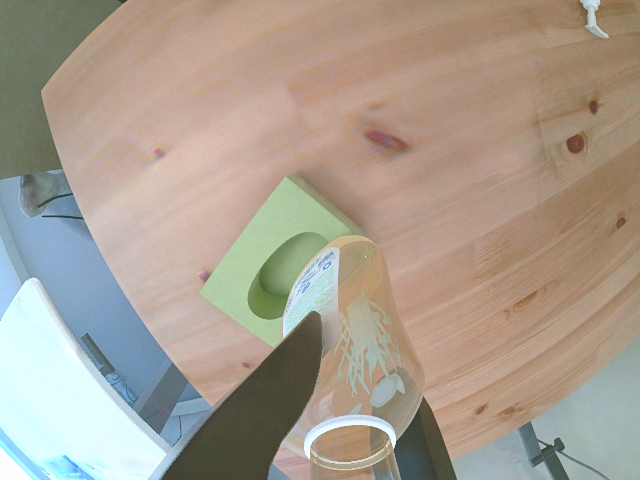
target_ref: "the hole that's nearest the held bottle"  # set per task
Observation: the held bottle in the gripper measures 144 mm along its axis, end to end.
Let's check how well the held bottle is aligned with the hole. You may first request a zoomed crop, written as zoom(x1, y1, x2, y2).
zoom(130, 110, 500, 480)
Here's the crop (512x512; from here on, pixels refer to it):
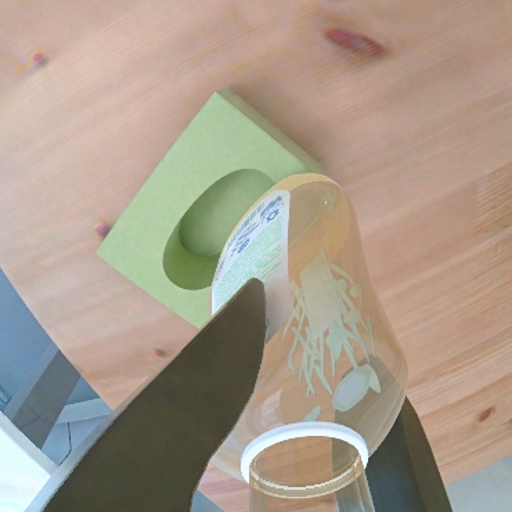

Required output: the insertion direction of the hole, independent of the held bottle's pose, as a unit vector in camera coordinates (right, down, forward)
[0.02, -0.28, 0.96]

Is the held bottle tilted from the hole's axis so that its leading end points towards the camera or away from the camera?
away

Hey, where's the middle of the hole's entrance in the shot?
[217, 233]

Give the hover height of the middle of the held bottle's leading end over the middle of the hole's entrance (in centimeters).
0.5

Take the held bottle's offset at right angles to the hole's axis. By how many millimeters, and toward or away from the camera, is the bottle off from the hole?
7 mm toward the camera.

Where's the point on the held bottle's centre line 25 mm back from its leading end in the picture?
[279, 255]

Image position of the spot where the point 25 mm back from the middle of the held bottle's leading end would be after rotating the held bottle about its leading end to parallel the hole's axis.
[277, 257]

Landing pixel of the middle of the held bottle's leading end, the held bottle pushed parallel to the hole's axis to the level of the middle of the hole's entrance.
[276, 229]

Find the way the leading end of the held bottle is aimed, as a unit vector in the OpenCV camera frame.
[-0.02, -0.23, 0.97]

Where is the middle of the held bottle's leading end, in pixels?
[276, 233]

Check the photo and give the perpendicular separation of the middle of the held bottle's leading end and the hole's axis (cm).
2.9
